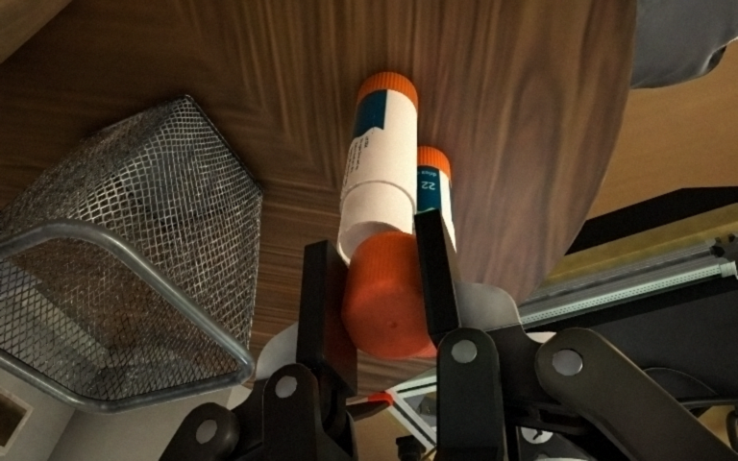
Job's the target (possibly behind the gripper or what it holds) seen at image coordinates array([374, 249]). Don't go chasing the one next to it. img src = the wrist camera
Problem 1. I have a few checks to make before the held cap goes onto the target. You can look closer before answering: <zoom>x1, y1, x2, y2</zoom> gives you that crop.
<zoom>280, 170, 470, 360</zoom>
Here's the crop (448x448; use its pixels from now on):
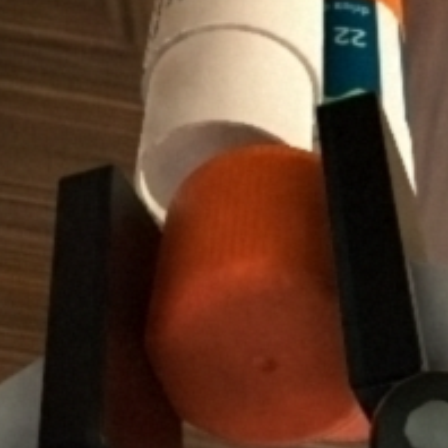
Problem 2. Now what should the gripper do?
Tilt the held cap's rear end 12° farther from the camera, pivoting on its leading end. Shift the held cap 7 mm left and 2 mm farther from the camera. Then guide it straight on.
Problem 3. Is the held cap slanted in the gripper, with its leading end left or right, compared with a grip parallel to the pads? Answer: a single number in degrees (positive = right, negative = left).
1
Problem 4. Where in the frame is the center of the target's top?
(222, 187)
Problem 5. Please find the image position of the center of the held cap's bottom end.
(272, 235)
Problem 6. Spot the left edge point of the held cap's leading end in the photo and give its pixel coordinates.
(164, 227)
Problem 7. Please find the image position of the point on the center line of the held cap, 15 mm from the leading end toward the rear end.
(267, 311)
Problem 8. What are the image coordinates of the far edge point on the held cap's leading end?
(265, 319)
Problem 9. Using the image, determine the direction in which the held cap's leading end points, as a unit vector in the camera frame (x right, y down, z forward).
[0.08, -0.52, 0.85]
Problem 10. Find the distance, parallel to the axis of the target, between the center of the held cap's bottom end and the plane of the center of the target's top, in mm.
10 mm
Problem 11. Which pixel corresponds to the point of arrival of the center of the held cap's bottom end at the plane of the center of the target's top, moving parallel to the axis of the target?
(274, 179)
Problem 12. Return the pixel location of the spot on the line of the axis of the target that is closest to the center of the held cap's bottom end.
(217, 242)
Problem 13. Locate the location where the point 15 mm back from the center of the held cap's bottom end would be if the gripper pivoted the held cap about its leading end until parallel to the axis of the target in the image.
(268, 329)
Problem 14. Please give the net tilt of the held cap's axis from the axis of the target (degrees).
12
